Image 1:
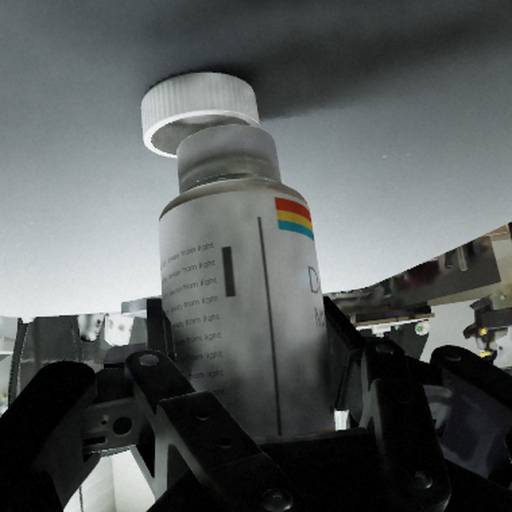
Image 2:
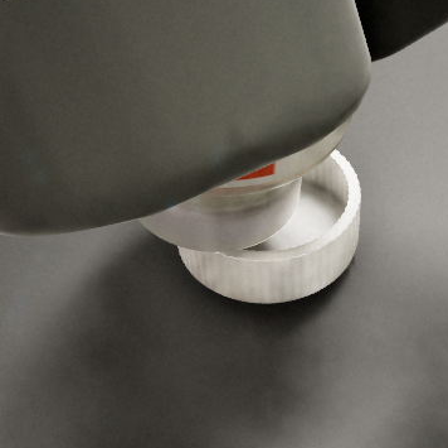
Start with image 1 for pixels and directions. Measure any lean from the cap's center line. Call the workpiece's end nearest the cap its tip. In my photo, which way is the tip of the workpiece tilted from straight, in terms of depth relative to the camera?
Away from the camera

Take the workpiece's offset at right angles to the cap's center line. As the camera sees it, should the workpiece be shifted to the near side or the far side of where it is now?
the near side

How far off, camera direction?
7 mm too far from the camera.

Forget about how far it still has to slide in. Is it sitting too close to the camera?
No

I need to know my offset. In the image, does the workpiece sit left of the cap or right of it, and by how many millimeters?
Right of it, 8 mm
